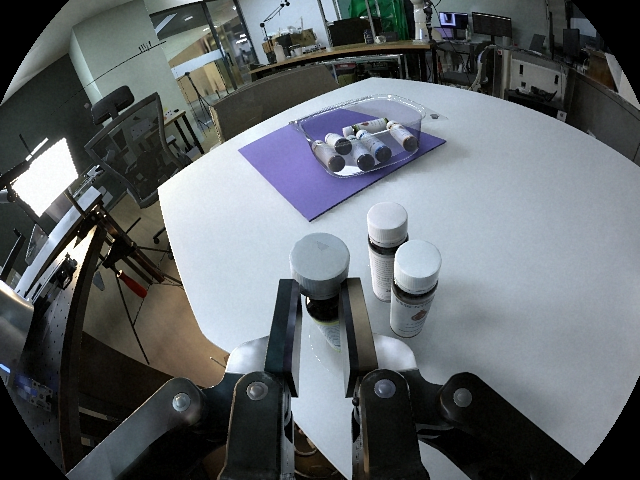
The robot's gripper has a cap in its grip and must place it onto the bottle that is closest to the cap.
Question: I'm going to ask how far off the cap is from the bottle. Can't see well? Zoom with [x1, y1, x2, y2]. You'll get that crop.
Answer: [250, 250, 350, 350]
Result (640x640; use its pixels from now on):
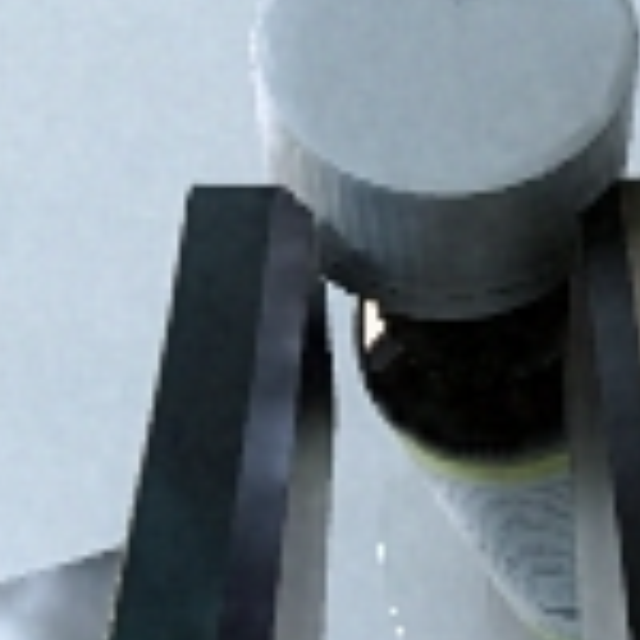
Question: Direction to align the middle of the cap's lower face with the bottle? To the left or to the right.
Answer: Left
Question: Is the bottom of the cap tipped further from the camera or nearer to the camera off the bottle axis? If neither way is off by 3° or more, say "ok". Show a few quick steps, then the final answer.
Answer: Bottom at [446, 163]
10 mm back along its center line: [446, 68]
If it were straight, that would be at [405, 65]
The difference has a component of 15.4 px nearer to the camera
At about 13.83 px/mm, that's 15.4 / 13.83 = 1.1 mm
Its top leans asin(1.1 / 10) = 6° that way, so its bottom points further from the camera
Answer: Further
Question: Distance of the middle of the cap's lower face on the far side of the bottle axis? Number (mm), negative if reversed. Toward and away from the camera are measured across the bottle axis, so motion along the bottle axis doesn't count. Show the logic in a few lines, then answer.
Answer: Bottom at [446, 163], bottle at [474, 255]
Gap along the axis ≈ 16.5 mm
Pushed straight on, it lands at [502, 290]
Its miss has a component of 43.8 px nearer to the camera
Scale that way ≈ 12.06 px/mm
Offset = 43.8 / 12.06 = 3.6 mm
Answer: -3.6
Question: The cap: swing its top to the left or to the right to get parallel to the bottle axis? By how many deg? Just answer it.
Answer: 12° left
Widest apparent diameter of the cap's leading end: 351 px
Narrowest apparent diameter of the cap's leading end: 298 px
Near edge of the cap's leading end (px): [508, 312]
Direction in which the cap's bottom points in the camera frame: [0.00, 0.65, 0.76]
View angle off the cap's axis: 32°
